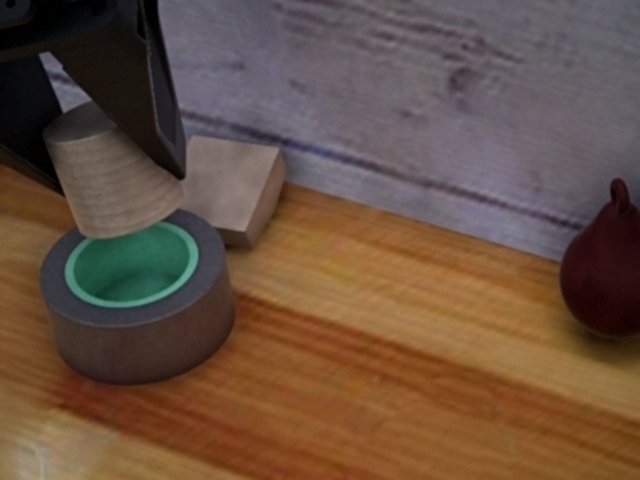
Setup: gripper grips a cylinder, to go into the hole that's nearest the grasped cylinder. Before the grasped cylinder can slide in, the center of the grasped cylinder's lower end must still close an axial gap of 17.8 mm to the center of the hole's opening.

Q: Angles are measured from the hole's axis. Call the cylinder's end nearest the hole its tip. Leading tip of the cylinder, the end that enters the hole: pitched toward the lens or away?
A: Toward the lens

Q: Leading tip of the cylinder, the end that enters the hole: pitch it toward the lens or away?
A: Away

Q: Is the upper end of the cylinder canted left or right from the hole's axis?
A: Left

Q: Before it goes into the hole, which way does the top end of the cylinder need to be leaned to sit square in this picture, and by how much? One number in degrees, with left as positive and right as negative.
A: -8°
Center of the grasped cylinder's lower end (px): x=133, y=211
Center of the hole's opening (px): x=131, y=262
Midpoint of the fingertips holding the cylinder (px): x=125, y=170
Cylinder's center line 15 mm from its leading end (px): x=114, y=162
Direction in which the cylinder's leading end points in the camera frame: [0.30, 0.87, 0.40]
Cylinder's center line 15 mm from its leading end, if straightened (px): x=123, y=167
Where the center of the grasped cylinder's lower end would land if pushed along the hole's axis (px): x=144, y=261
